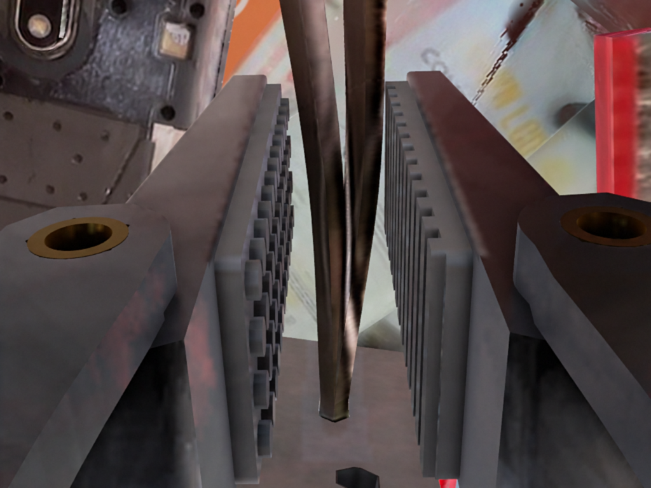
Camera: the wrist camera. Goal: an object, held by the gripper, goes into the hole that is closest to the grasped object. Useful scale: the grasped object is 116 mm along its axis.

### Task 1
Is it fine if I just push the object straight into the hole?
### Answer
Not yet. Swing the object's tail end 6° right and 10° farther from the camera, pivoting on its leading end. Move the object 5.8 mm right. Then slide it straight in.
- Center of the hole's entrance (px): x=357, y=479
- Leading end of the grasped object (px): x=333, y=412
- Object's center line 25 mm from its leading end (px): x=336, y=280
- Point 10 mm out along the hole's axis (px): x=366, y=428
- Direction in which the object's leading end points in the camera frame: [-0.01, 0.89, 0.45]
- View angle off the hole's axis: 56°
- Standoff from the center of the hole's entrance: 11.8 mm
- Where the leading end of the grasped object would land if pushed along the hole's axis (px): x=324, y=473
